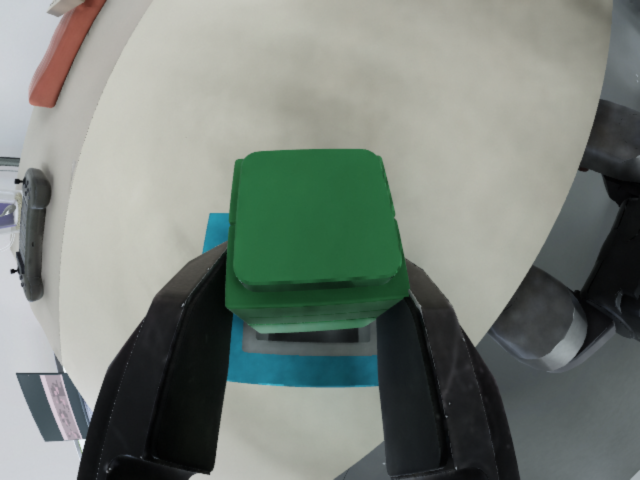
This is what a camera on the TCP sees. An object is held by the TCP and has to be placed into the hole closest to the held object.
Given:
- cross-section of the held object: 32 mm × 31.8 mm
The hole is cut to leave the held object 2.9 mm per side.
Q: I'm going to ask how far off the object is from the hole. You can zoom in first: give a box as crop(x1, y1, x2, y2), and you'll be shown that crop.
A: crop(210, 190, 450, 430)
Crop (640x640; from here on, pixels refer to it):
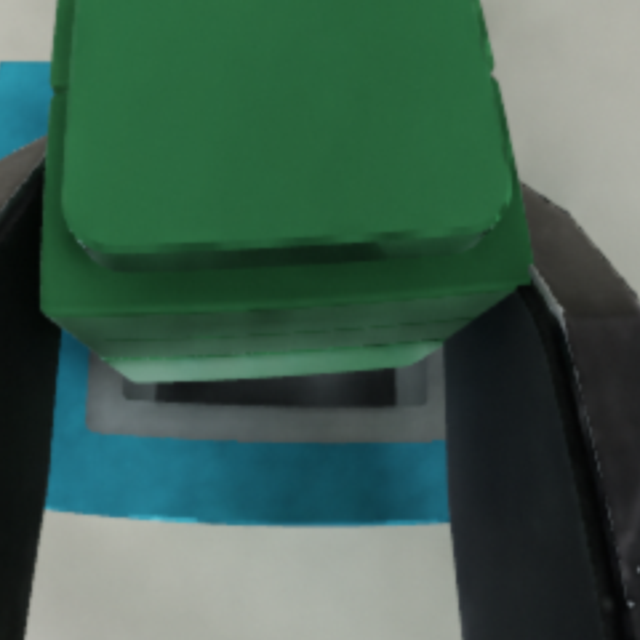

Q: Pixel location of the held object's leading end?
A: (264,240)

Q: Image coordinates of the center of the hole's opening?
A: (277,257)

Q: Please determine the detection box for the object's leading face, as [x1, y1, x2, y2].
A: [128, 111, 415, 383]

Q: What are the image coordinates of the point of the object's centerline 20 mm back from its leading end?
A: (269,177)

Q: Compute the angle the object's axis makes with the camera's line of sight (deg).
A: 17

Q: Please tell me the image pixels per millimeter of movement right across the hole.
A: 7.9

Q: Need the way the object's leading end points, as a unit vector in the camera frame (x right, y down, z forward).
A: [-0.06, 0.42, 0.91]

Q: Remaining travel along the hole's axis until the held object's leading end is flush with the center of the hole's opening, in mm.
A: Hard to tell from nearly end-on: probably 4 to 15 mm. A side view would help.

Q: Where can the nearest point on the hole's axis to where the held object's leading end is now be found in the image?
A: (277,241)

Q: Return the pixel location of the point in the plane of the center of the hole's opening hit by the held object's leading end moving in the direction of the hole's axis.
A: (265,256)

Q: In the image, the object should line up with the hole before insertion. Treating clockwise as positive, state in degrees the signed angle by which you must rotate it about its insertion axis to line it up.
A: +5°

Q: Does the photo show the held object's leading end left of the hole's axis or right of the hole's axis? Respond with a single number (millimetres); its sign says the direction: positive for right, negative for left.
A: -1.5

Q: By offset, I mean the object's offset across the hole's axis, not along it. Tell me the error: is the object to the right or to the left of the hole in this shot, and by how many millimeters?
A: To the left, 1.5 millimeters

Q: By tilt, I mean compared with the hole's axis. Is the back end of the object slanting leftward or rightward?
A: It slants rightward.

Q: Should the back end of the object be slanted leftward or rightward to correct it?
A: It should be slanted leftward.

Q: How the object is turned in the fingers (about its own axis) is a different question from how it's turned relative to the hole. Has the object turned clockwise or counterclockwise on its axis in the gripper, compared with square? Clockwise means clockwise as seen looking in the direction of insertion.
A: counterclockwise

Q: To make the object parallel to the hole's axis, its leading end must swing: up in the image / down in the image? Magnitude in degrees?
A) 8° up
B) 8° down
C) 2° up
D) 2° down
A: C

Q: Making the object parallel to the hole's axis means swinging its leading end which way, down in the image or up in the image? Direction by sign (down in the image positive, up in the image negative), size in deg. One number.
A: -2

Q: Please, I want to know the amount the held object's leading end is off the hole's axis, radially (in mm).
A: 1.5

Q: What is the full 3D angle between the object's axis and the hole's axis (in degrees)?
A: 3
